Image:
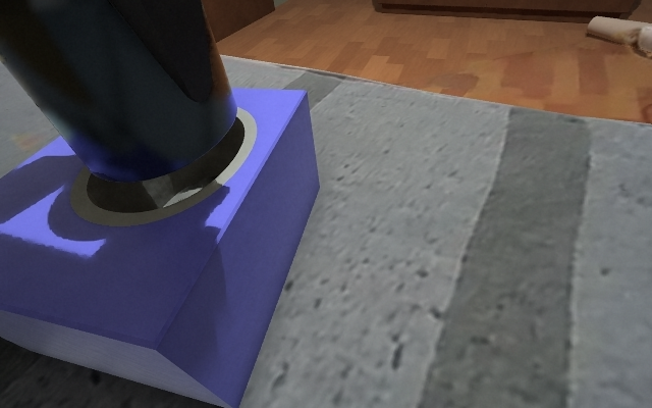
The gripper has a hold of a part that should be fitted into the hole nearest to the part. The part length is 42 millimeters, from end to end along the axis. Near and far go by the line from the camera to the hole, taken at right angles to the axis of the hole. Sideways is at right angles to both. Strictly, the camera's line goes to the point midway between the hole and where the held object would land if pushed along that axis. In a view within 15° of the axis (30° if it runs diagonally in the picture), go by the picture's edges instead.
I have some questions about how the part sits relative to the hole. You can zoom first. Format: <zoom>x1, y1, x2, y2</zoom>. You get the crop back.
<zoom>20, 0, 340, 320</zoom>
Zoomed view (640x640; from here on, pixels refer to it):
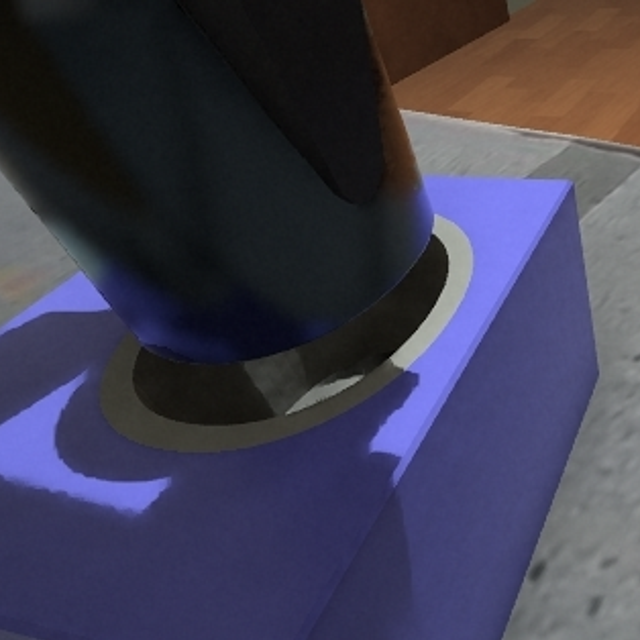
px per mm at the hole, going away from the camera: 4.2
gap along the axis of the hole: 6 mm
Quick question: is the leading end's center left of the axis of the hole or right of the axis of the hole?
right
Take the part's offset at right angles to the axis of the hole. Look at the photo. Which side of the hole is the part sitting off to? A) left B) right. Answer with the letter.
B
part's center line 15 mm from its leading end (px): (227, 130)
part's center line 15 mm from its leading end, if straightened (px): (229, 130)
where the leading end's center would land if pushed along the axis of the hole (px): (316, 298)
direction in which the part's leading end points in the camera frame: [0.10, 0.69, 0.72]
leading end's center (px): (296, 258)
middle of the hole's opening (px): (302, 303)
